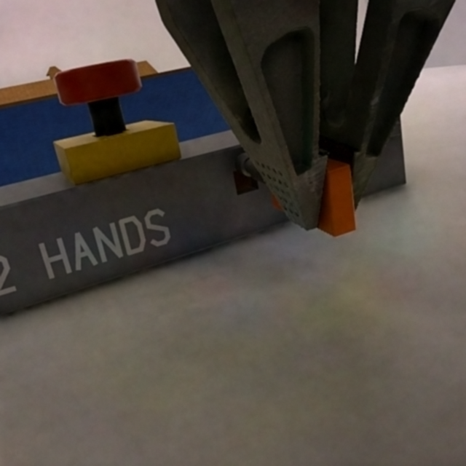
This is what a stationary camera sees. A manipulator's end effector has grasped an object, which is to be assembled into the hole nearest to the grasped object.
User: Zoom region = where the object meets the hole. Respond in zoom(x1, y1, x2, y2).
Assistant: zoom(170, 100, 280, 210)
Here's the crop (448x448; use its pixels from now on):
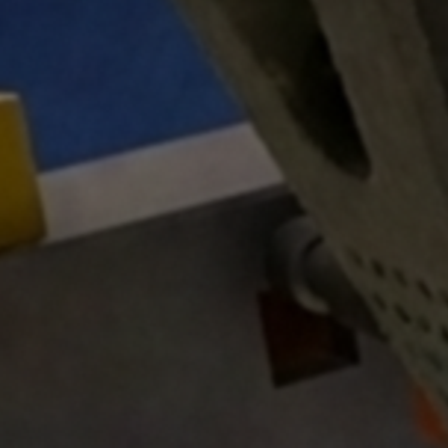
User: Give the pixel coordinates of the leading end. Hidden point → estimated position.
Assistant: [300, 258]
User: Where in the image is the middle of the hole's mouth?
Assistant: [308, 329]
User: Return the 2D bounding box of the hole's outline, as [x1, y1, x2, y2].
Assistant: [255, 268, 360, 389]
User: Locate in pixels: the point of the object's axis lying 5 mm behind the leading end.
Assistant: [322, 267]
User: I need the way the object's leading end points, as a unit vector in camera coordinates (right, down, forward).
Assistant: [-0.39, -0.28, 0.88]
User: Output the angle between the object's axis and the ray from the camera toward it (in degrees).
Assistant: 26 deg
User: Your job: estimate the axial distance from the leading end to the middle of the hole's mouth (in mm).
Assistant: 1.0 mm
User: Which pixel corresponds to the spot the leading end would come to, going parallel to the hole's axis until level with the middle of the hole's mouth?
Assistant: [296, 257]
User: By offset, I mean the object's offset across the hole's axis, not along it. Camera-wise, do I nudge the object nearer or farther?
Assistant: farther
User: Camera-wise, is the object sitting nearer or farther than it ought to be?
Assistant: nearer
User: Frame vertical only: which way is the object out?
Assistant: Toward the top
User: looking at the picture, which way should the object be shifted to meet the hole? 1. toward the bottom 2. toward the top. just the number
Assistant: 1
